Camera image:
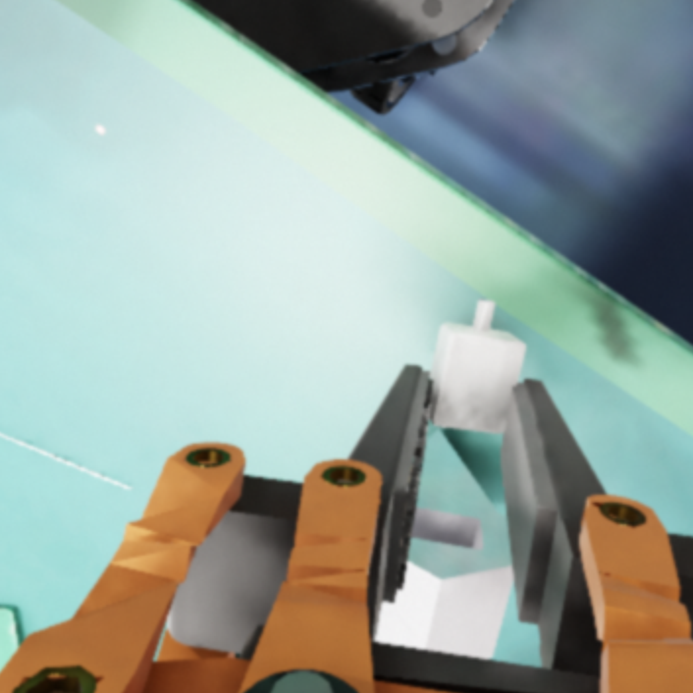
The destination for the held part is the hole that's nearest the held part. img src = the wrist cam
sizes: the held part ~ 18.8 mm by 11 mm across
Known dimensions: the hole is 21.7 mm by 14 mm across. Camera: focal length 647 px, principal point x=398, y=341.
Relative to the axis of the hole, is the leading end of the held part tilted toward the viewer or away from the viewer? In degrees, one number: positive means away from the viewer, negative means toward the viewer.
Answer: -4.9

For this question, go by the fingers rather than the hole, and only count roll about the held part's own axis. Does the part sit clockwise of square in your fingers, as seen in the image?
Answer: No

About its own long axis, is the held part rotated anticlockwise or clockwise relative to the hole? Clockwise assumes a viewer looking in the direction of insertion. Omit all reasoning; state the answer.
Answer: anticlockwise

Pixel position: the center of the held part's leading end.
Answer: x=462, y=422

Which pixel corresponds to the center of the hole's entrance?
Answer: x=440, y=526

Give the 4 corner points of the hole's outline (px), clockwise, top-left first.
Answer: x=399, y=503, x=480, y=518, x=484, y=550, x=396, y=534

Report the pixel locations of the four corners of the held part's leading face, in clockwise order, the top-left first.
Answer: x=420, y=410, x=491, y=419, x=505, y=436, x=431, y=426

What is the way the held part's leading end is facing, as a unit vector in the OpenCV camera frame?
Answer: [-0.20, 0.96, 0.22]

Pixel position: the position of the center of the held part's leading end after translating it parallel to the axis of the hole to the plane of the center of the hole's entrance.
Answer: x=440, y=519
